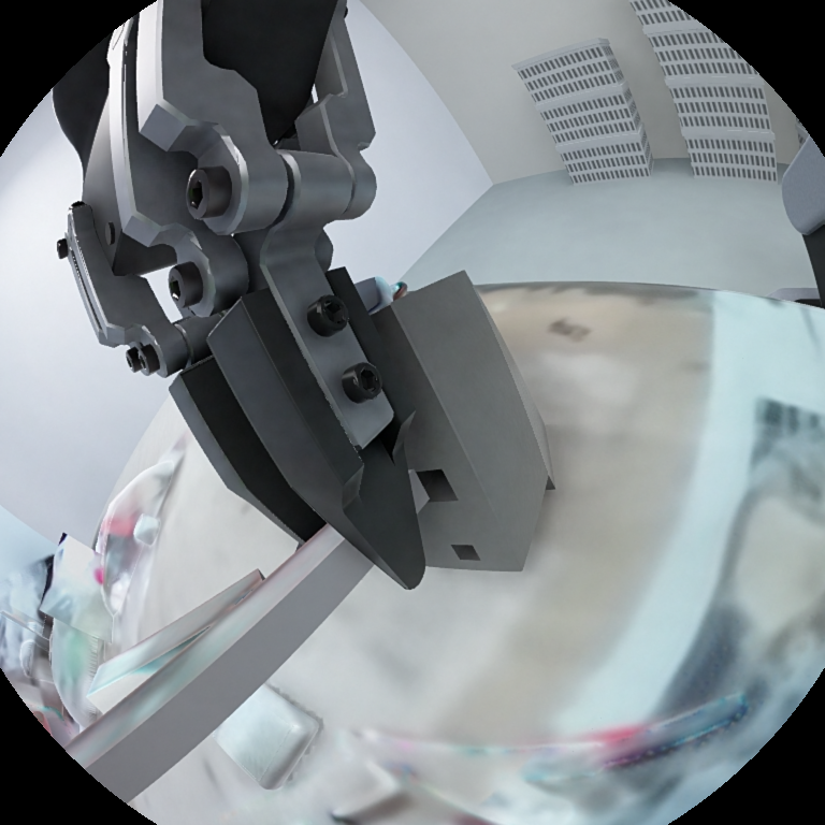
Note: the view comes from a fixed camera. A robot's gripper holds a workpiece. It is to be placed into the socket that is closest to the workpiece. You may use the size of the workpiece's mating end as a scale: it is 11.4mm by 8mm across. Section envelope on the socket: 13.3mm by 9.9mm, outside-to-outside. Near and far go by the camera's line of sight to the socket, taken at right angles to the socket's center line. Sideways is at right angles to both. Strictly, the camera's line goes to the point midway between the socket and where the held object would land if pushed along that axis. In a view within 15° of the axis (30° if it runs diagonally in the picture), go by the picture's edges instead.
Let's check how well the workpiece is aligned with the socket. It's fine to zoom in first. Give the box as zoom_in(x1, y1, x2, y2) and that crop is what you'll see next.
zoom_in(250, 400, 510, 660)
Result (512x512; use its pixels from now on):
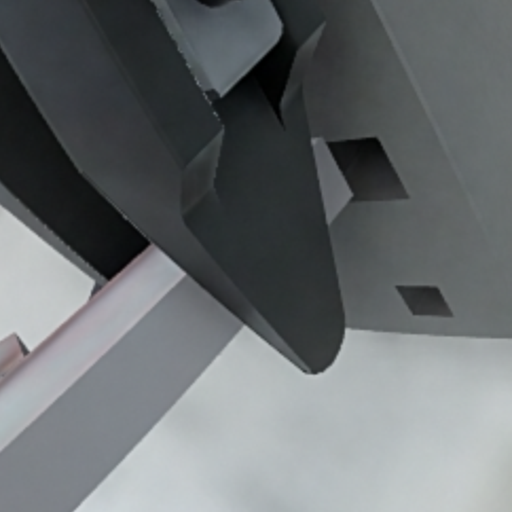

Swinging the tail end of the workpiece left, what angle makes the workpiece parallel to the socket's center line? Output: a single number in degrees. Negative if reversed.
-5

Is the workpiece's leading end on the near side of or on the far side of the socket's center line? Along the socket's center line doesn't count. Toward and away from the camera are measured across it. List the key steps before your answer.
Leading end at (302, 171), socket at (349, 172)
Gap along the axis ≈ 4.8 mm
Pushed straight in, it lands at (320, 146)
Its miss has a component of 5.7 px to the near side
Scale that way ≈ 5.12 px/mm
Offset = 5.7 / 5.12 = 1.1 mm
Answer: Near side

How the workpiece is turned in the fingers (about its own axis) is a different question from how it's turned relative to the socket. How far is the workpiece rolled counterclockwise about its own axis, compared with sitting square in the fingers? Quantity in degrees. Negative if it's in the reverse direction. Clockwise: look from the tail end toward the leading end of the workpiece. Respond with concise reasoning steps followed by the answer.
Across its leading end, its midline runs from (287, 143) to (317, 199)
Square in the fingers, that would run from (289, 143) to (315, 199)
So it's rolled about 5° counterclockwise
Answer: 5

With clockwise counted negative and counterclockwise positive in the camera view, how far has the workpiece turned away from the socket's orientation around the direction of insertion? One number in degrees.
+4°

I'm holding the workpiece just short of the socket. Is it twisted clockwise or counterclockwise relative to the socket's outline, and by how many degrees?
Counterclockwise, 4 degrees.

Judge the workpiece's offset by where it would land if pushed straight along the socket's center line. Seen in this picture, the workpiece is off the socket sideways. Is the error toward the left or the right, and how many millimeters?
Toward the left, 4.7 mm

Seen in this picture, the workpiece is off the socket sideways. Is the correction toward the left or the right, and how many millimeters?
Toward the right, 4.7 mm

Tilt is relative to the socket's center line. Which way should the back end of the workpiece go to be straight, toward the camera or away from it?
Away from the camera, by 6°.

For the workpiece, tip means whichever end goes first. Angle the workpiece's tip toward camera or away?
toward

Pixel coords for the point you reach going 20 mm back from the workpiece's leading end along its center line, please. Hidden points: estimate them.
(200, 280)

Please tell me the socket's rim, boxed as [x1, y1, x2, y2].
[290, 136, 410, 203]

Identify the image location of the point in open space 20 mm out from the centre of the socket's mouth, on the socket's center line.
(268, 294)

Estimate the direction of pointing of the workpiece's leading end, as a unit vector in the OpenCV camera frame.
[0.48, -0.39, 0.79]

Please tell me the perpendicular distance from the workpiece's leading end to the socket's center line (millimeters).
4.8 mm
